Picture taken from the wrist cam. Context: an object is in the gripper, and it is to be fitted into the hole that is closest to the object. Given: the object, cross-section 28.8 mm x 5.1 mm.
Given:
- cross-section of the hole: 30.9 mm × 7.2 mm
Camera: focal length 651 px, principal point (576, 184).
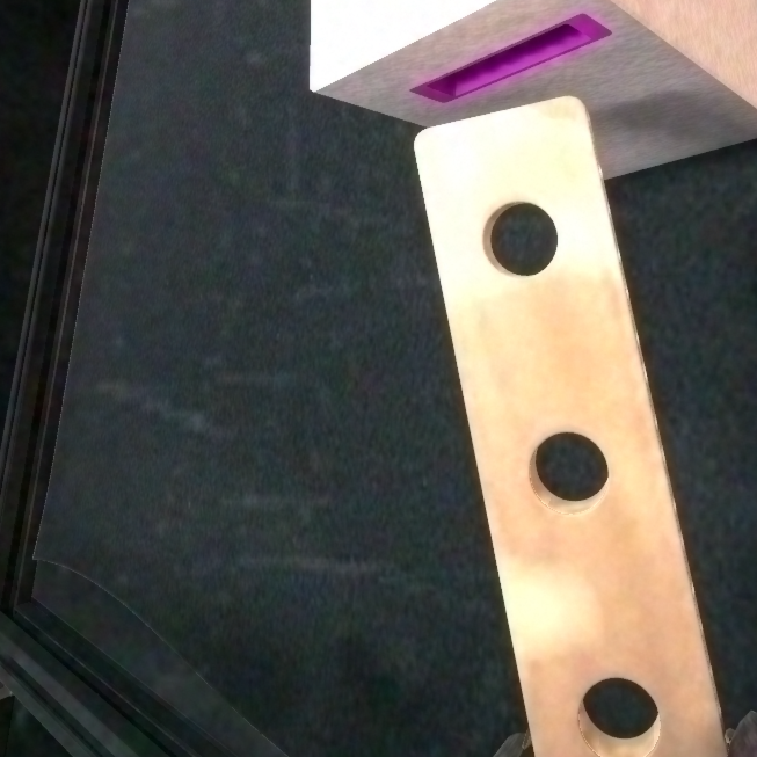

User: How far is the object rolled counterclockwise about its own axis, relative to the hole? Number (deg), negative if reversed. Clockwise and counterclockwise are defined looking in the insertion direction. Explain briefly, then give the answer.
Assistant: Across its leading end, its midline runs from (418, 133) to (580, 93)
Matched to the hole, that would run from (438, 136) to (566, 87)
So it's rolled about 26° clockwise
Answer: -26
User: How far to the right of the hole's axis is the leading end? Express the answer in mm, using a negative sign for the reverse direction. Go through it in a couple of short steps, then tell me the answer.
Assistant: Leading end at (498, 113), hole at (504, 63)
Gap along the axis ≈ 8.9 mm
Pushed straight in, it lands at (494, 64)
Its miss has a component of 10.2 px left
Scale that way ≈ 5.99 px/mm
Offset = 10.2 / 5.99 = 1.7 mm
Answer: -1.7
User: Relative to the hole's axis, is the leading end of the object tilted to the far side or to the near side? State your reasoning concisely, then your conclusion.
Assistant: If it were straight, the object would be seen about 68° from end-on
It's seen about 77° from end-on
Its tail end leans 77 - 68 = 9° to the far side, so its leading end points to the near side
Answer: near side
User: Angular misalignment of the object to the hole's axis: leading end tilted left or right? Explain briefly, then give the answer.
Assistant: Leading end at (498, 113)
50 mm back along its center line: (562, 419)
If it were straight, that would be at (519, 437)
The difference has a component of 44.7 px right
At about 6.65 px/mm, that's 44.7 / 6.65 = 6.7 mm
Its tail end leans asin(6.7 / 50) = 8° that way, so its leading end points left
Answer: left
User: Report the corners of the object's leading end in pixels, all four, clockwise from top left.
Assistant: (412, 131), (578, 90), (582, 97), (423, 135)
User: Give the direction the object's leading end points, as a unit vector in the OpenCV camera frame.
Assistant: [-0.21, -0.97, 0.09]
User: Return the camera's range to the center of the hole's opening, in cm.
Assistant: 11.2 cm
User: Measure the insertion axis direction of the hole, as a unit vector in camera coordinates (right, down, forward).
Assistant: [-0.09, -0.96, 0.26]
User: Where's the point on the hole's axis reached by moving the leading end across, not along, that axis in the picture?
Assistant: (508, 112)
